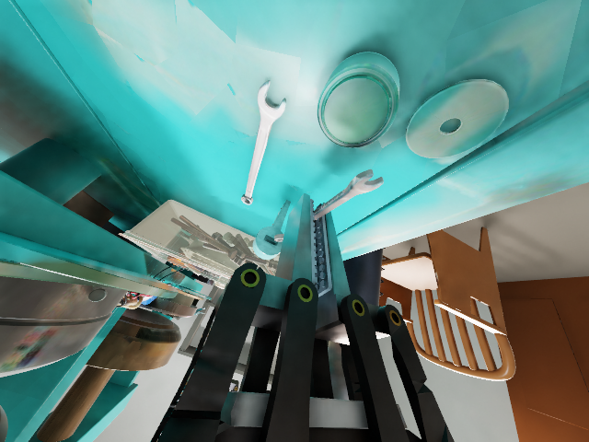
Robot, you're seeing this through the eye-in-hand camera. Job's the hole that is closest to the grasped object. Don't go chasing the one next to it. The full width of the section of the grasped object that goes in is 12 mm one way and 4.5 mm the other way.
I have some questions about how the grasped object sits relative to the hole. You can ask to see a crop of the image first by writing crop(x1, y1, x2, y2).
crop(220, 190, 320, 290)
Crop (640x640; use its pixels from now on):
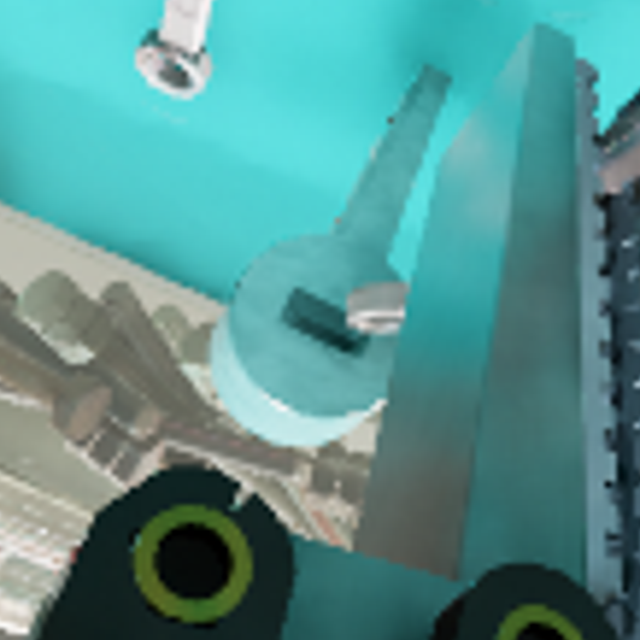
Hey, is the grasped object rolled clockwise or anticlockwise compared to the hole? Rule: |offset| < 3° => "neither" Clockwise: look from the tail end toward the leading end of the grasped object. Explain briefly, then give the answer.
Across its leading end, its midline runs from [374, 301] to [375, 331]
Matched to the hole, that would run from [380, 303] to [369, 329]
So it's rolled about 25° anticlockwise
Answer: anticlockwise
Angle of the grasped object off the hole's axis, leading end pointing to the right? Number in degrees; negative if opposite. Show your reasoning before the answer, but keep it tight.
Leading end at [374, 316]
50 mm back along its center line: [525, 214]
If it were straight, that would be at [497, 184]
The difference has a component of 29.6 px to the right
At about 8.45 px/mm, that's 29.6 / 8.45 = 3.5 mm
Its tail end leans asin(3.5 / 50) = 4° that way, so its leading end points to the left
Answer: -4
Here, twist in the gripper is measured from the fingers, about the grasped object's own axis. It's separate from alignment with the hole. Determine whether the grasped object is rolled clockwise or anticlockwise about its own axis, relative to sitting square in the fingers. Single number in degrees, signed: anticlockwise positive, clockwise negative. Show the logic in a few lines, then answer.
Across its leading end, its midline runs from [374, 301] to [375, 331]
Square in the fingers, that would run from [378, 302] to [371, 330]
So it's rolled about 18° anticlockwise
Answer: 18
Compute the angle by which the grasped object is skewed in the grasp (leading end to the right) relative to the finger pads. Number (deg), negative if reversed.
0
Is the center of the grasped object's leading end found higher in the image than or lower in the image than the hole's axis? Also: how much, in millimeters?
higher, 1.4 mm
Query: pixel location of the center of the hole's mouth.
[327, 322]
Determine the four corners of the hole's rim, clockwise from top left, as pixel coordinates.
[293, 285], [375, 324], [360, 360], [277, 321]
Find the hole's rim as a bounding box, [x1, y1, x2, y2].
[277, 285, 375, 360]
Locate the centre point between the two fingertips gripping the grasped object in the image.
[563, 150]
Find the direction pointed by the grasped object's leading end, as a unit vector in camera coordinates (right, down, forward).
[-0.41, 0.32, 0.85]
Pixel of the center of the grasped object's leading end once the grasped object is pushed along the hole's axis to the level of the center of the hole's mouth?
[372, 319]
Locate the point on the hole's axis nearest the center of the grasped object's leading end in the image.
[329, 320]
